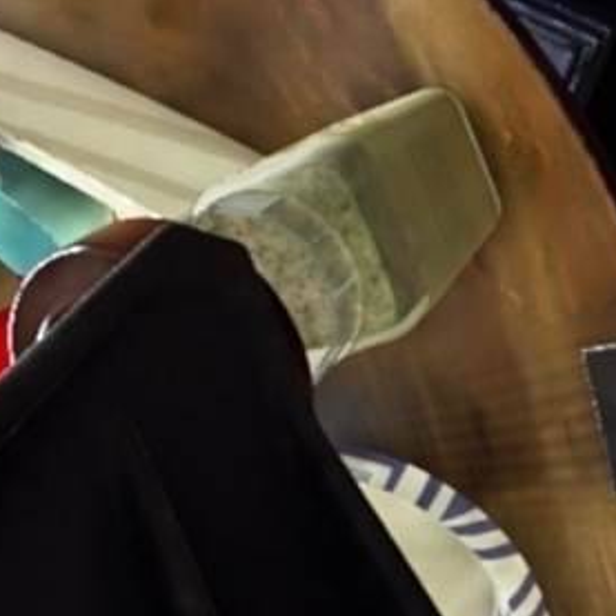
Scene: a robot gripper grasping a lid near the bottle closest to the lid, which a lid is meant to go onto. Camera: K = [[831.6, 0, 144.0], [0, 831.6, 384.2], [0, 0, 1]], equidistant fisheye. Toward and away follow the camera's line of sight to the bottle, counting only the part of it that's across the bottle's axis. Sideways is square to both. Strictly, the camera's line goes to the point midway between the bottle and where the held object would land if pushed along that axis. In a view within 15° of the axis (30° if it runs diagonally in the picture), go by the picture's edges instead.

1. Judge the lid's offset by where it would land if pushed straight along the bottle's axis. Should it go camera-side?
No.
